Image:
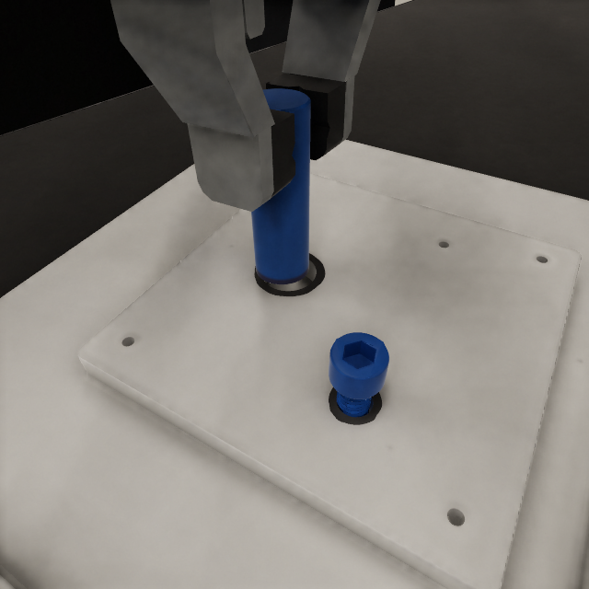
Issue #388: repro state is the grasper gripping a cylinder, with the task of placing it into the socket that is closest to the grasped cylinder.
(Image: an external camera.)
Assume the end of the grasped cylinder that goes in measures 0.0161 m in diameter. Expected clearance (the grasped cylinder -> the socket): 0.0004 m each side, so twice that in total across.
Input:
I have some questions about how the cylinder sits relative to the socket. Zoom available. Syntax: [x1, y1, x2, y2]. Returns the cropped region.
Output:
[130, 110, 440, 420]
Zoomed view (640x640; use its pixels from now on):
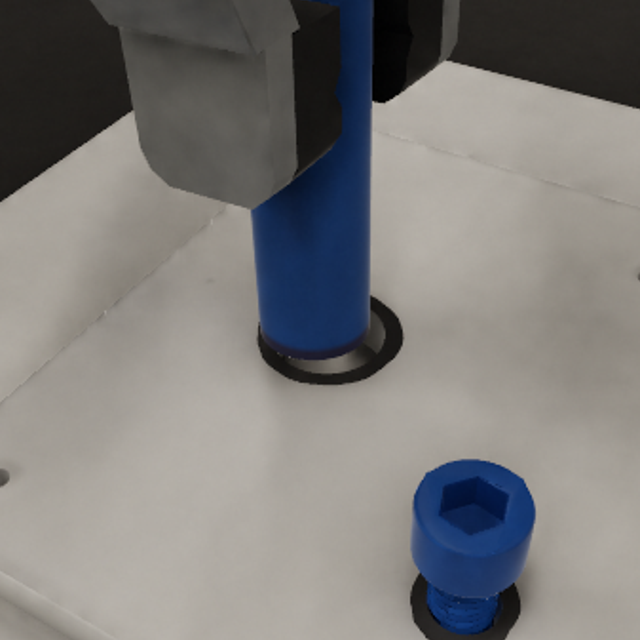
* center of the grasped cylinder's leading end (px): (314, 328)
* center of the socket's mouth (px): (328, 334)
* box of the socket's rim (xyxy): [272, 297, 384, 373]
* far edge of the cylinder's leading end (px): (313, 296)
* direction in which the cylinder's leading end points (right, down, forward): [0.00, 0.76, 0.65]
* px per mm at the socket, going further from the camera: 4.5
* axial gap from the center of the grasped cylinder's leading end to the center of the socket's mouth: 3 mm
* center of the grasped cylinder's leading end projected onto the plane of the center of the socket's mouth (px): (315, 345)
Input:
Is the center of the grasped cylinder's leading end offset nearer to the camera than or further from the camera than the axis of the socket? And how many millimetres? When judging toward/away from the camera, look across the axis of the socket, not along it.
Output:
nearer, 2 mm
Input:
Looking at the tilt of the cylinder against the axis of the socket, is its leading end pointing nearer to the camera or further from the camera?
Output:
nearer
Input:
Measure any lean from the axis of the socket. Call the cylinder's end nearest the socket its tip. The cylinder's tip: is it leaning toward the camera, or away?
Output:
toward
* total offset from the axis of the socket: 3 mm
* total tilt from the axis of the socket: 4 degrees
